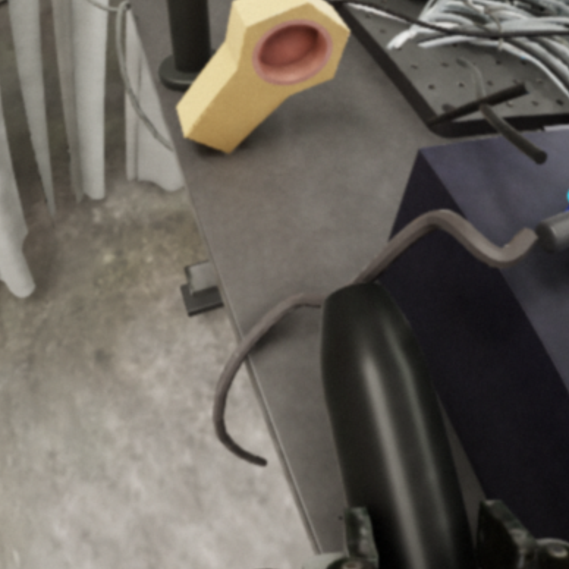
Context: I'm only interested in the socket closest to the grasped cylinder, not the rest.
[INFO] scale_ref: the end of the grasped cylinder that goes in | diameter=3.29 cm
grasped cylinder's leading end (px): [353, 296]
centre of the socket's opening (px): [292, 53]
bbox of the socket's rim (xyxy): [257, 24, 326, 80]
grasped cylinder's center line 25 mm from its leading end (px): [369, 357]
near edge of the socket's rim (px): [280, 28]
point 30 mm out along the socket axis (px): [310, 85]
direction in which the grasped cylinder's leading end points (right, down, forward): [-0.20, -0.94, 0.27]
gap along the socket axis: 148.0 mm
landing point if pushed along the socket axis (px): [254, 67]
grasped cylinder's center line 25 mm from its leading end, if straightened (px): [377, 354]
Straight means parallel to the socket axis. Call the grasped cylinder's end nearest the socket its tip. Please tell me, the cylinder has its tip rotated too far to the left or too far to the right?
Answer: Too far to the right.
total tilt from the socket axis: 7°
